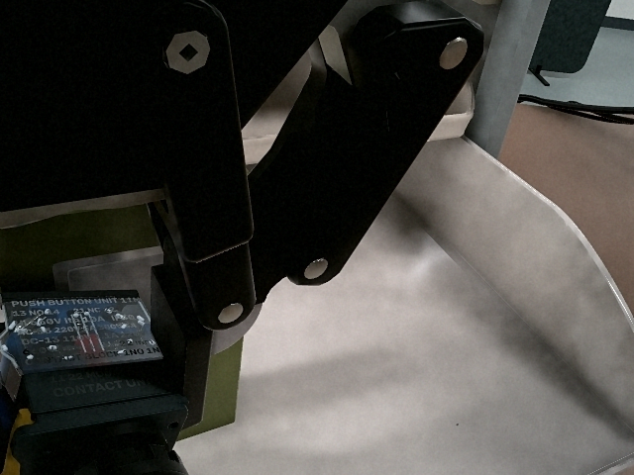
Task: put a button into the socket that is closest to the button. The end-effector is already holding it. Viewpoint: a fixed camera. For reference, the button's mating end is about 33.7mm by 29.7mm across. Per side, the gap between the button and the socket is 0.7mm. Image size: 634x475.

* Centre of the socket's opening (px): (141, 301)
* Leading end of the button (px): (60, 334)
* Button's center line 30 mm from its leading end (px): (92, 426)
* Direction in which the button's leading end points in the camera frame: [-0.52, -0.57, 0.64]
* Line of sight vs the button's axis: 46°
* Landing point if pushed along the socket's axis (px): (57, 320)

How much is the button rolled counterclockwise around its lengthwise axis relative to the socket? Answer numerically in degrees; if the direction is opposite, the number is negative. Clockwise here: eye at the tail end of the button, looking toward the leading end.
-17

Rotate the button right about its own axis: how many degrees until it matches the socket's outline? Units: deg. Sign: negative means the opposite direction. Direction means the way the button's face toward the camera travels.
-17

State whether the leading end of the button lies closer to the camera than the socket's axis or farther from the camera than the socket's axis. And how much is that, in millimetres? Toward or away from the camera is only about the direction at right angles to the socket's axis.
Closer, 2 mm

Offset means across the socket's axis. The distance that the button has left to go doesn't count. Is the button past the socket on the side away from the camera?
No

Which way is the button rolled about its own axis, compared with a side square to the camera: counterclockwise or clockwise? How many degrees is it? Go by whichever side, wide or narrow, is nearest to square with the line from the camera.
Clockwise, 24°

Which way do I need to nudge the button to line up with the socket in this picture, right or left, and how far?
Right, 21 mm

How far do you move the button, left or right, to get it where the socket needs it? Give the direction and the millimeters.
21 mm right

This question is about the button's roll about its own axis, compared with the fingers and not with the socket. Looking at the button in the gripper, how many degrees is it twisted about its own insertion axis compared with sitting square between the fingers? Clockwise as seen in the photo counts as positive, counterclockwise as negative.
17°

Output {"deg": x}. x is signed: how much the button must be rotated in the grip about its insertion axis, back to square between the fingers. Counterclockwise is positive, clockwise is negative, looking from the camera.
{"deg": 17}

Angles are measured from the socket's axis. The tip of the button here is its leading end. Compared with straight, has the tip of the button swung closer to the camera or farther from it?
closer
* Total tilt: 5°
